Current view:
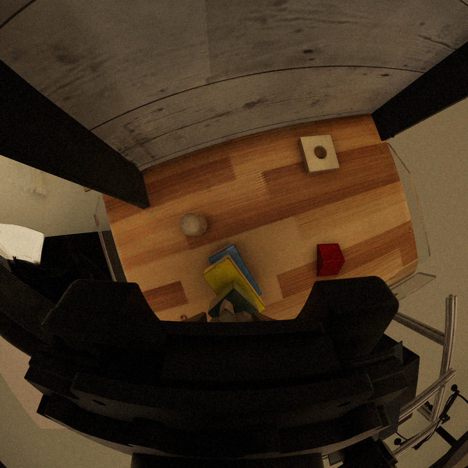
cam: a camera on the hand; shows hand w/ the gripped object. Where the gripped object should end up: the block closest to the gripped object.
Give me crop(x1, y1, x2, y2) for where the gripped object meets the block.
crop(160, 270, 280, 390)
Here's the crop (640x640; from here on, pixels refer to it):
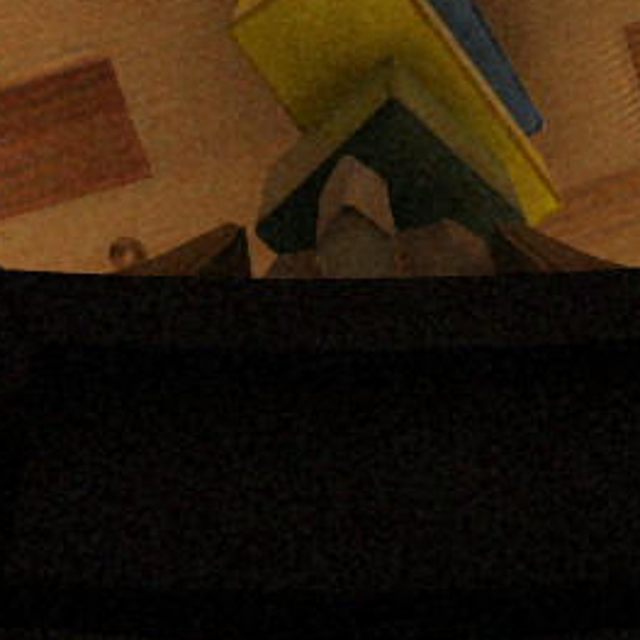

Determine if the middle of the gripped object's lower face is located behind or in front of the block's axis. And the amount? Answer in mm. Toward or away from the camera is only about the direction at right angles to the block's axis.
2 mm behind

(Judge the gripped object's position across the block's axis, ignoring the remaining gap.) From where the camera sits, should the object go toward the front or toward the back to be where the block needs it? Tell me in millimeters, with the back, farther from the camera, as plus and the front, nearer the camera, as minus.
-2 mm

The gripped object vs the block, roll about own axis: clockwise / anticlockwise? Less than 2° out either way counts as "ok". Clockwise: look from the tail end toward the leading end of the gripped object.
anticlockwise

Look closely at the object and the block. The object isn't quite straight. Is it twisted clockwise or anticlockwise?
anticlockwise

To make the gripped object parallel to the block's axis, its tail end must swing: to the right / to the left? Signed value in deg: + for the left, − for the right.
0

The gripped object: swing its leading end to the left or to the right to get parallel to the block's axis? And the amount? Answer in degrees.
0°

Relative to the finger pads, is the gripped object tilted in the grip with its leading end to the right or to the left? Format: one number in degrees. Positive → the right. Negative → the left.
-1

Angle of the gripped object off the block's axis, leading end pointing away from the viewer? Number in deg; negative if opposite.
+3

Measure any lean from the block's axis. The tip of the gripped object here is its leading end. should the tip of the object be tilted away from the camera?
no

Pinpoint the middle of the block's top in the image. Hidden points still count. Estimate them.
(392, 232)

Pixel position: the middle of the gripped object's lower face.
(369, 267)

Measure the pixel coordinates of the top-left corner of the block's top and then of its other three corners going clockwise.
(250, 234), (393, 96), (534, 226), (392, 358)

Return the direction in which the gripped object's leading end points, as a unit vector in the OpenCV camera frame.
[-0.03, 0.04, 1.00]

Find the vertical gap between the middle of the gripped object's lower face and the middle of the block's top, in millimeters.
7

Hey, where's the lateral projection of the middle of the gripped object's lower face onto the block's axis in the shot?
(394, 250)

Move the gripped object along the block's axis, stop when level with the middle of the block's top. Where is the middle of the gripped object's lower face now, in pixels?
(368, 249)
